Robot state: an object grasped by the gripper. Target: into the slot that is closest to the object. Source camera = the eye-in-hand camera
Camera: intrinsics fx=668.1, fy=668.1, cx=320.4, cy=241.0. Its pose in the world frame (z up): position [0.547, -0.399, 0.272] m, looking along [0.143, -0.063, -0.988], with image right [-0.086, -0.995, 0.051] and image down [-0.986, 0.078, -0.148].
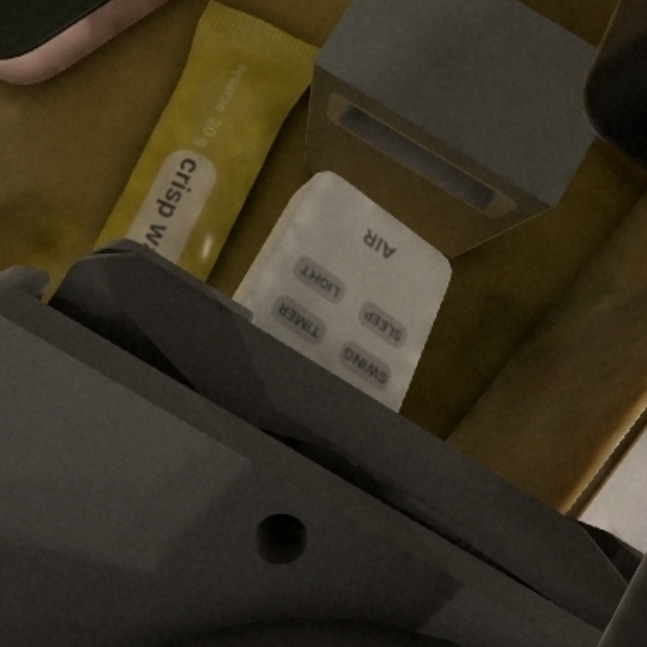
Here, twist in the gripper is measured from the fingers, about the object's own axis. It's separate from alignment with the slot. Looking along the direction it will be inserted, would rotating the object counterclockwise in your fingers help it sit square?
Yes

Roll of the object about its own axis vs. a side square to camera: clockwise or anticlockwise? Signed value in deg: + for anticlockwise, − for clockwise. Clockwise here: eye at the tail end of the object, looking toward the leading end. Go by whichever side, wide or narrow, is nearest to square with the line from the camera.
-19.3

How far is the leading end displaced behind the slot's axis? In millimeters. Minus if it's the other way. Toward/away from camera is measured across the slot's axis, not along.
-0.3

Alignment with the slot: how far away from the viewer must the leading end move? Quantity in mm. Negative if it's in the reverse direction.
0.3

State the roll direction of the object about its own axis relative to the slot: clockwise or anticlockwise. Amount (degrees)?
15.6° clockwise

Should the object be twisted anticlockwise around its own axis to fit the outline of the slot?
yes

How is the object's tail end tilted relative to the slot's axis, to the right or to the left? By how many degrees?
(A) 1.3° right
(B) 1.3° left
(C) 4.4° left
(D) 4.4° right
D

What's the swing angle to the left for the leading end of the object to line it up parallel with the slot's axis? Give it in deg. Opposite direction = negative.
-4.4

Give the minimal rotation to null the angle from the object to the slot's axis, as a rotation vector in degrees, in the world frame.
[-13, -18, -4]

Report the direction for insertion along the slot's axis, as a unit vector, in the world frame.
[0.80, -0.59, 0.00]

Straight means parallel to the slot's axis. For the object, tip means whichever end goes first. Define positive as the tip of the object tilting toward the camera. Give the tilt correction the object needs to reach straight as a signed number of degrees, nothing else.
21.7

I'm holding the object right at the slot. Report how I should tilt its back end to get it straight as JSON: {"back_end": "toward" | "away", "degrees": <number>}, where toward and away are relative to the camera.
{"back_end": "away", "degrees": 21.7}

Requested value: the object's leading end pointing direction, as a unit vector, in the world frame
[0.79, -0.50, -0.37]
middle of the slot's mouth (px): (416, 158)
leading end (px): (378, 223)
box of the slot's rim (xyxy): [338, 100, 504, 211]
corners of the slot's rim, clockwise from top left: (344, 100), (504, 197), (482, 211), (338, 124)
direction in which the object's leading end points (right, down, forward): [0.41, -0.76, 0.51]
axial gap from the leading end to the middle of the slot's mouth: 21.7 mm
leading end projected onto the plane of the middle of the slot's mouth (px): (417, 158)
